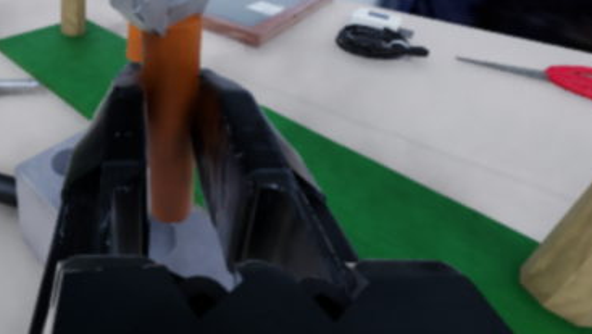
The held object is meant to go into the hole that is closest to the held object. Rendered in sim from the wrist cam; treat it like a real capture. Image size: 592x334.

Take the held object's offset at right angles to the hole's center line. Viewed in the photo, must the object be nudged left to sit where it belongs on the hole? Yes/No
Yes

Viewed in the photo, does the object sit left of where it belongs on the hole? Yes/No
No

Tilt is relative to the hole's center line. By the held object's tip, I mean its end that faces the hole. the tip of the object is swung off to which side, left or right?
right

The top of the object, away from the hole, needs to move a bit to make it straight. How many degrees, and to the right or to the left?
6° to the right

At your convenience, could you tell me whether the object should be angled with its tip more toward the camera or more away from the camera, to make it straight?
Toward
